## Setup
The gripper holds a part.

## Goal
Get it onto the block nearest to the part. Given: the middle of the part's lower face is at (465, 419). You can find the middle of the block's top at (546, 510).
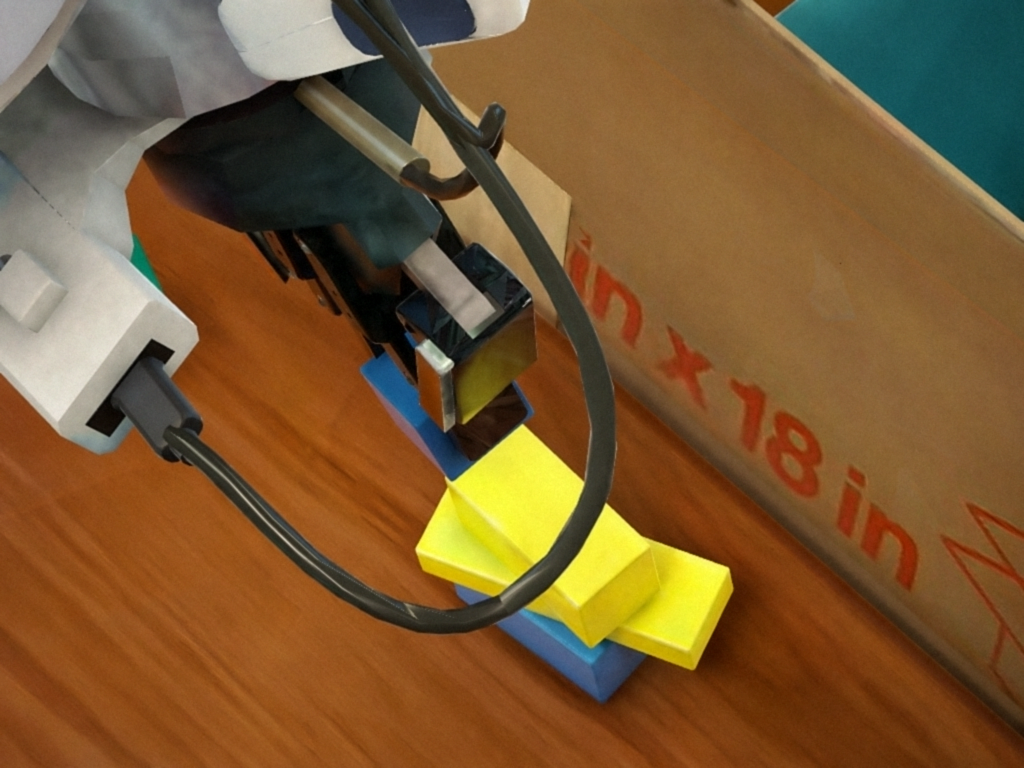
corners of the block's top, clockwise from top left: (442, 476), (515, 415), (652, 544), (578, 607)
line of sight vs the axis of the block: 29°
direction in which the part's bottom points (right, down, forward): [0.33, 0.54, 0.78]
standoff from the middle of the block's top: 64.6 mm
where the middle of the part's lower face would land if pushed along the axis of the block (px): (498, 527)
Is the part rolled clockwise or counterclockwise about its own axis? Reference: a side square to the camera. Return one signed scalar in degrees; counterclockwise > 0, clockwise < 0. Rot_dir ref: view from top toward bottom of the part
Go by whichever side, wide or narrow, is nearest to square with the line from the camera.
9
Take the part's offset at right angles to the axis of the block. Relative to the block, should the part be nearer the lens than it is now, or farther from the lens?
Farther
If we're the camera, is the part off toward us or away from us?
toward us
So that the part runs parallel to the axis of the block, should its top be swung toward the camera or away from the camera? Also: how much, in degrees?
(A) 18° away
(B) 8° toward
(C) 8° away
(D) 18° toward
B
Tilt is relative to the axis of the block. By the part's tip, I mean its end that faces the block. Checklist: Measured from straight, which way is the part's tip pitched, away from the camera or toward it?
The tip is pitched 8° toward the camera.
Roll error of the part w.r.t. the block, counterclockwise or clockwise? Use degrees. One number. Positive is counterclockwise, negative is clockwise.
-4
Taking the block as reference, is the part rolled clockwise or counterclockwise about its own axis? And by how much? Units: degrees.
clockwise, 4°
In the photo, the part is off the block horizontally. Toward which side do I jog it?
The right side
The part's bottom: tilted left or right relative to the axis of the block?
right
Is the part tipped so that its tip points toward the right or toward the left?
Its tip points toward the right.
